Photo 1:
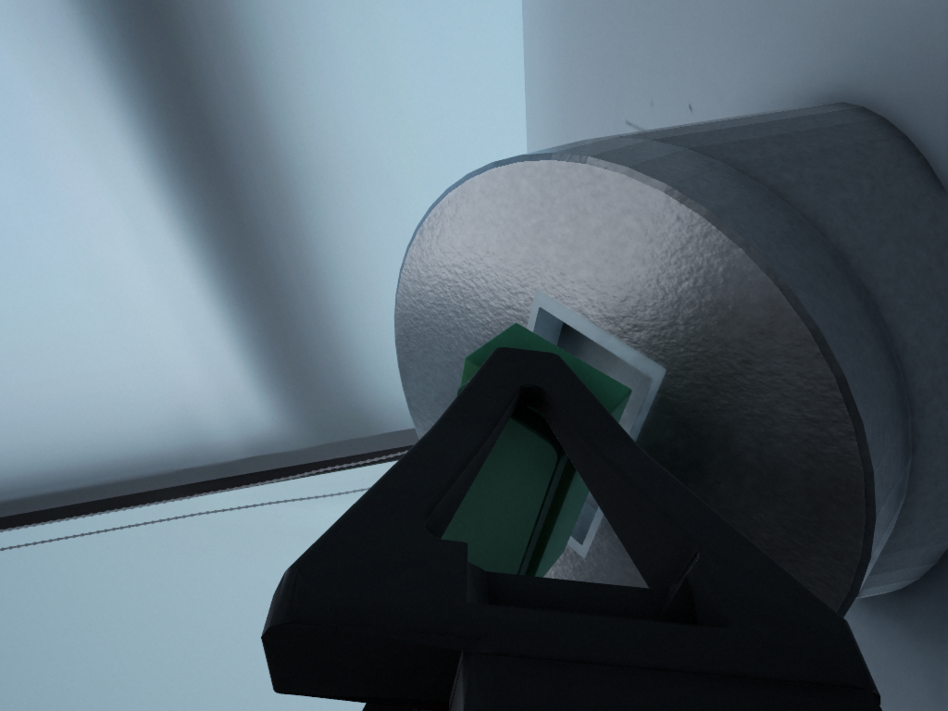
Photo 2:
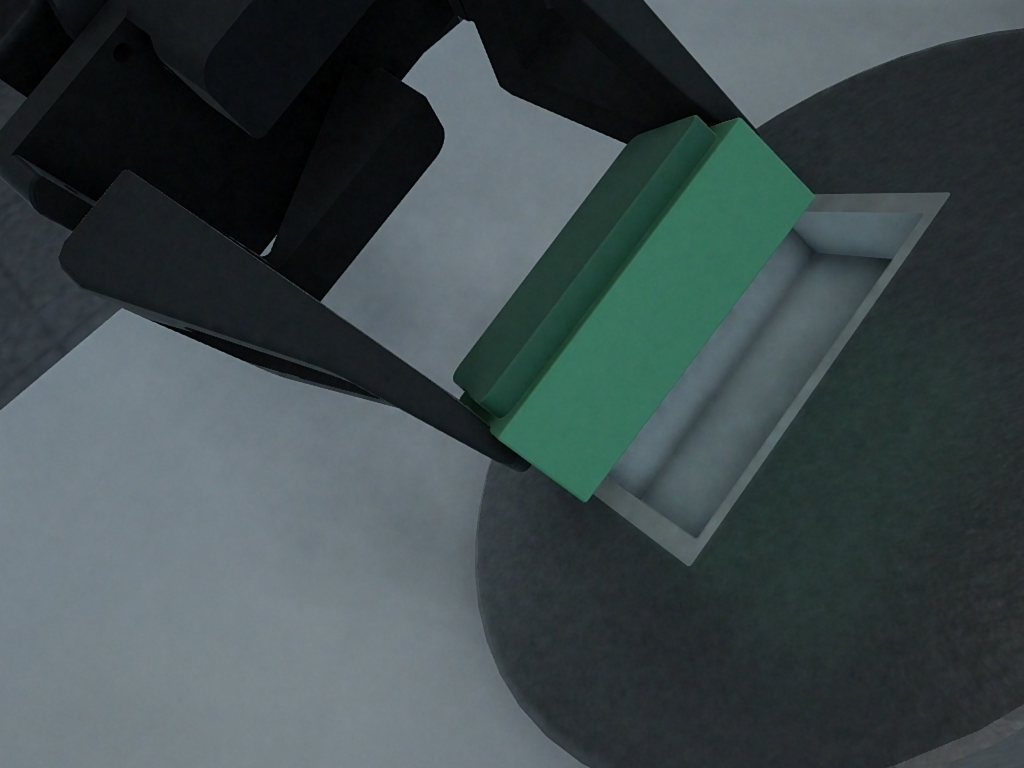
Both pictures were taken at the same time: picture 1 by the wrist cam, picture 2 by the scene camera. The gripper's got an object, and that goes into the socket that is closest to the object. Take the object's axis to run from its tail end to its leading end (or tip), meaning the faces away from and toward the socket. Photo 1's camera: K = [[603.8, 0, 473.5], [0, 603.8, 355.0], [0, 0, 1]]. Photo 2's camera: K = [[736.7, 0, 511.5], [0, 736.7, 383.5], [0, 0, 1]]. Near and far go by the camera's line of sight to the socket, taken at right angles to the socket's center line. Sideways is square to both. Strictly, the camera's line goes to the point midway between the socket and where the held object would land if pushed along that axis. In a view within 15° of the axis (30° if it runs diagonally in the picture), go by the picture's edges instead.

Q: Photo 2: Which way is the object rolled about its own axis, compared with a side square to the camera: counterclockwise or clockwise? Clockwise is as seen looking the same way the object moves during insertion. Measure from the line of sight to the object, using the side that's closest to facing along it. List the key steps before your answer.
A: Across its leading end, its midline runs from x=555, y=476 to x=761, y=202
Square to the camera, that would run from x=546, y=463 to x=780, y=202
So it's rolled about 12° counterclockwise
=> counterclockwise

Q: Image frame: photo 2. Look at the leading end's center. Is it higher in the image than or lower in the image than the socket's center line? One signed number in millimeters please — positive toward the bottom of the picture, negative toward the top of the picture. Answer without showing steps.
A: 8.2

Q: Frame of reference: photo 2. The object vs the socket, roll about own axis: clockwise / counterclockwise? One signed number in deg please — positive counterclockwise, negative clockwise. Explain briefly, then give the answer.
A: Across its leading end, its midline runs from x=555, y=476 to x=761, y=202
Matched to the socket, that would run from x=556, y=477 to x=758, y=202
So it's rolled about 1° clockwise
=> -1

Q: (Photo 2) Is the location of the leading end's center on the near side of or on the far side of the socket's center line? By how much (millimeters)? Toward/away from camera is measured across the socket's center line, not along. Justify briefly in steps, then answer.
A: Photo 2: leading end at x=658, y=338, socket at x=742, y=354
Photo 1: leading end at x=541, y=447, socket at x=562, y=434
Let g be the gap along the axis, d the offset away from photo 2's camera, and s the offset downward in photo 2
s ≈ 8.2 mm
In photo 2 it looks 12.7 mm out along the axis: 0.8 g + 0.6 d - 0.02 s = 12.7
In photo 1 it looks -0.3 mm across the axis (down is positive): 0.99 d - 0.17 s = -0.3
Solving: g = 15.3 mm, d = 1.1 mm
=> 1.1 mm to the far side

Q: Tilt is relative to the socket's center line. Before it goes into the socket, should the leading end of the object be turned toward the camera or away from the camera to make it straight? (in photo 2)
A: away

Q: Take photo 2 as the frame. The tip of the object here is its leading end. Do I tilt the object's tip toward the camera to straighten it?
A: No.
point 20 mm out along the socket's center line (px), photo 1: x=515, y=467
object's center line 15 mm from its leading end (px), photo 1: x=508, y=480
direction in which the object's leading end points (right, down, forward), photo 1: [0.62, -0.43, 0.66]
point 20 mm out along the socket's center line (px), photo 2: x=676, y=292
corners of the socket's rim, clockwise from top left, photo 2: x=778, y=211, x=924, y=213, x=696, y=539, x=595, y=469
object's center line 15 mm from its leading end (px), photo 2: x=600, y=288
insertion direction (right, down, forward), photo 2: [0.72, 0.54, 0.43]
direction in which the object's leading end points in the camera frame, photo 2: [0.75, 0.58, 0.31]
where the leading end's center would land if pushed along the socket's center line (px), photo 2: x=709, y=383
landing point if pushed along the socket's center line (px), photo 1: x=577, y=422
